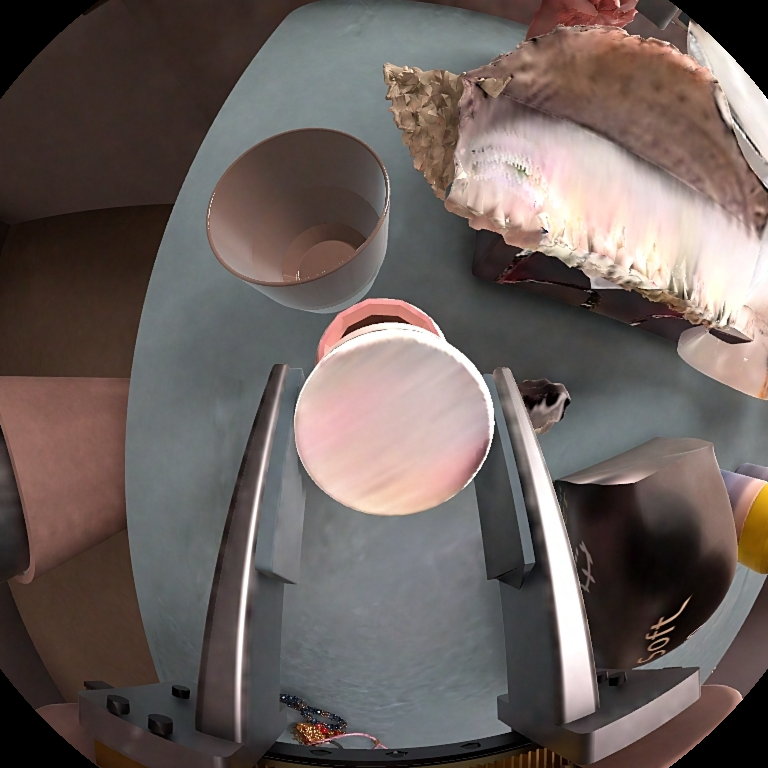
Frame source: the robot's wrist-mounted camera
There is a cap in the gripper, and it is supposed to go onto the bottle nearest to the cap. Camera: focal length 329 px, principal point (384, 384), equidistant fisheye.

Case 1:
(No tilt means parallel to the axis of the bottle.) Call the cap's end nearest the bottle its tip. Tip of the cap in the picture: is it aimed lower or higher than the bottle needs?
higher

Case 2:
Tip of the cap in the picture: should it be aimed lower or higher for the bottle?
lower

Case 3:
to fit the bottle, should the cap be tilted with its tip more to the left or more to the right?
right

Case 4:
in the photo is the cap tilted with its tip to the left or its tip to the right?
left

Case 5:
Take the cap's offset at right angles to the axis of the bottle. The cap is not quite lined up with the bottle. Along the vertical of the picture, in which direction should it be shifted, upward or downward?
Upward

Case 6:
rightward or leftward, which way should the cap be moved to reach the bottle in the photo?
leftward
